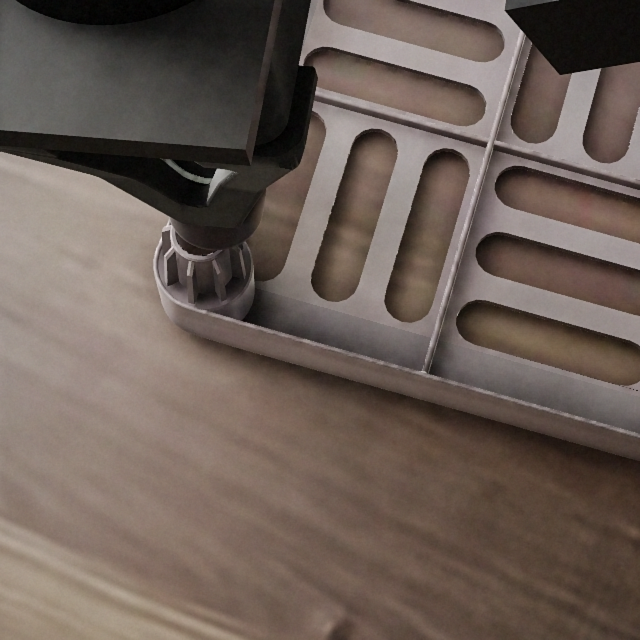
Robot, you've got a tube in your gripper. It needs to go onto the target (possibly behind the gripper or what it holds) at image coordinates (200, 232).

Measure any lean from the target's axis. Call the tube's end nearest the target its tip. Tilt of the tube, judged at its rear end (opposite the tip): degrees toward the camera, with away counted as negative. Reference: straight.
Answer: -4.3°

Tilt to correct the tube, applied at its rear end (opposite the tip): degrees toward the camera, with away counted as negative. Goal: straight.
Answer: 4.3°

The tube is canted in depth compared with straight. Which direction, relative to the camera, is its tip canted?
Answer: Toward the camera

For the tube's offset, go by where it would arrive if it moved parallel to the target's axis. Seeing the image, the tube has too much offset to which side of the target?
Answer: The right

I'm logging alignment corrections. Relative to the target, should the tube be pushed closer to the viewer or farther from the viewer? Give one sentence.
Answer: It should be pushed closer to the viewer.

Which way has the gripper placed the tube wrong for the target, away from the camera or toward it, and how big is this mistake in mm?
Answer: Away from the camera, 5.0 mm.
